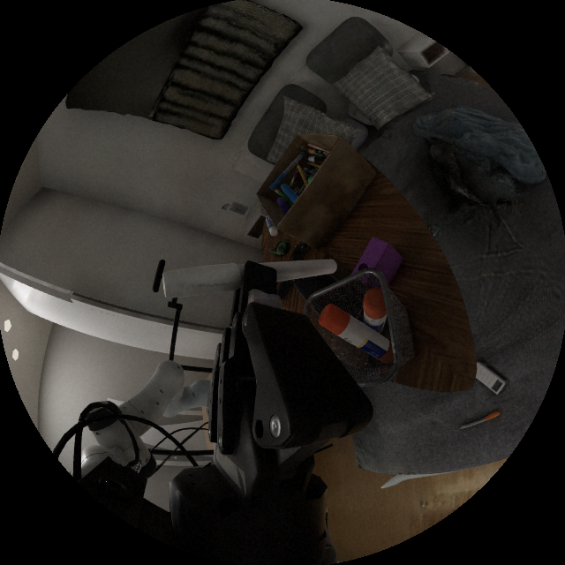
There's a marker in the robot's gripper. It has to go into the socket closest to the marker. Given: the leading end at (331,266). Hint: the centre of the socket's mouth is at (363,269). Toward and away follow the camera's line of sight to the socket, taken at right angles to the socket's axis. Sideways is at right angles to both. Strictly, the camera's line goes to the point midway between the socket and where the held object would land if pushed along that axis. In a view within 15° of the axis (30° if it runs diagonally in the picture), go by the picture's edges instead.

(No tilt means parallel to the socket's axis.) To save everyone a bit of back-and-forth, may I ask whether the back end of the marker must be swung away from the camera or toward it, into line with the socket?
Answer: Away
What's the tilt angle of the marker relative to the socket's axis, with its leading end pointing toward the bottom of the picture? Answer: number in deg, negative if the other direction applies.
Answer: -18
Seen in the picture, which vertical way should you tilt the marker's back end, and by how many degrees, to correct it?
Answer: Up, 18°
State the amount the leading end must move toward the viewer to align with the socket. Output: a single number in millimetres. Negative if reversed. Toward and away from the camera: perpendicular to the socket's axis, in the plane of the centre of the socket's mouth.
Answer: -15.0
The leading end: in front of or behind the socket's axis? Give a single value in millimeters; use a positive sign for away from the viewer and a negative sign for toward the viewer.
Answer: -15.0
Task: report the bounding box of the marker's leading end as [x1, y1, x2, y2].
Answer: [326, 259, 337, 273]
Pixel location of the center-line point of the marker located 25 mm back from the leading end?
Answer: (314,267)
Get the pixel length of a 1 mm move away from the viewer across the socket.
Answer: 0.6
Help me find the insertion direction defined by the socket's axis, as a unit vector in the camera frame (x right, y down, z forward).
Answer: [0.80, 0.27, 0.54]
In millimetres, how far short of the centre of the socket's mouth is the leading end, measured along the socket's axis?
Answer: 65.5 mm
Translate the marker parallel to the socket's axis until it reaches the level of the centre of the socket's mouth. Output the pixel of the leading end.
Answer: (366,284)
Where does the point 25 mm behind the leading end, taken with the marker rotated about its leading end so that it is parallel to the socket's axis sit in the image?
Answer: (313,257)
